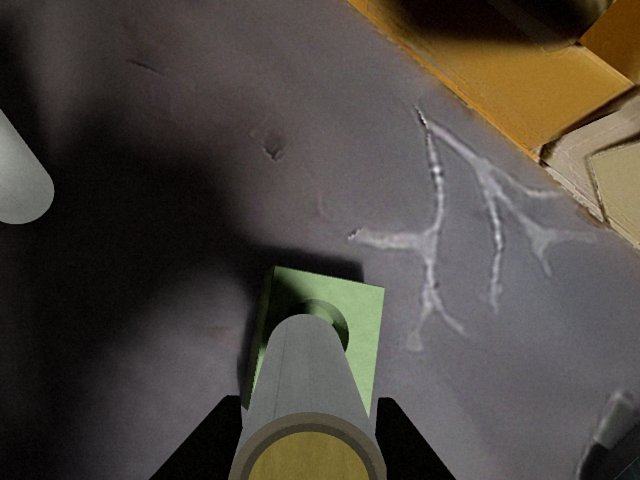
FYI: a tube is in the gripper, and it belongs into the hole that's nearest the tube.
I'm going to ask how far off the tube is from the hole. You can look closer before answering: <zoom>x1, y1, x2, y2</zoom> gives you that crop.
<zoom>130, 130, 480, 480</zoom>
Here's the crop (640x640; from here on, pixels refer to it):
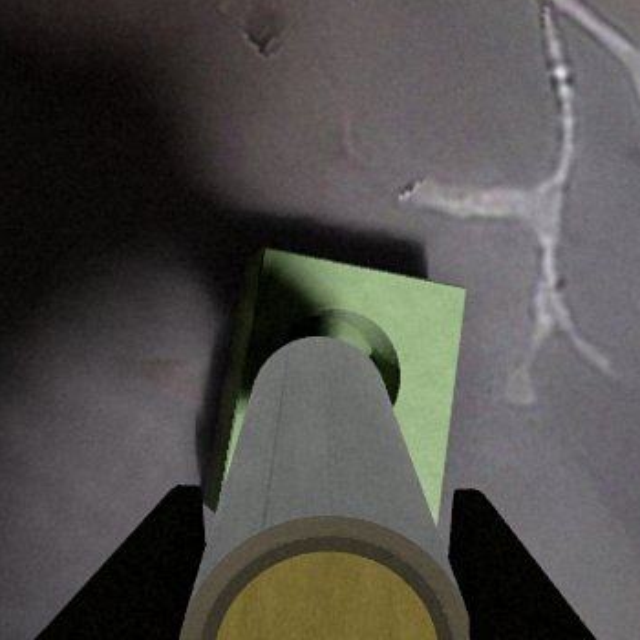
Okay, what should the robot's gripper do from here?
Tilt the tube's rear end 12.8° to the right and 12.5° toward the top of the picture, pivoting on its leading end. Move the tube 7 mm to the right and 6 mm toward the top of the picture. Then push it straight in.
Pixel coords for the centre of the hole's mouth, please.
(337, 375)
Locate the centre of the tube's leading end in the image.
(318, 404)
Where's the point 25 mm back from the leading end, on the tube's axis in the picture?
(319, 435)
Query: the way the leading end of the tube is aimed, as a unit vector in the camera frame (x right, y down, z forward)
[-0.04, -0.02, 1.00]
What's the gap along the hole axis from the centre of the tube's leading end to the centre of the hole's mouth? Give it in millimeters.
Can't tell exactly when looking along the axis: probably 7 to 30 mm. A look from the side would help.
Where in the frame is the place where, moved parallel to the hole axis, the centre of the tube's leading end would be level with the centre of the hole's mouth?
(307, 404)
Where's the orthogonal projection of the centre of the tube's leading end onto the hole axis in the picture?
(350, 374)
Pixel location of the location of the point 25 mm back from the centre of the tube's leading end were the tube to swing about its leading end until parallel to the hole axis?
(350, 405)
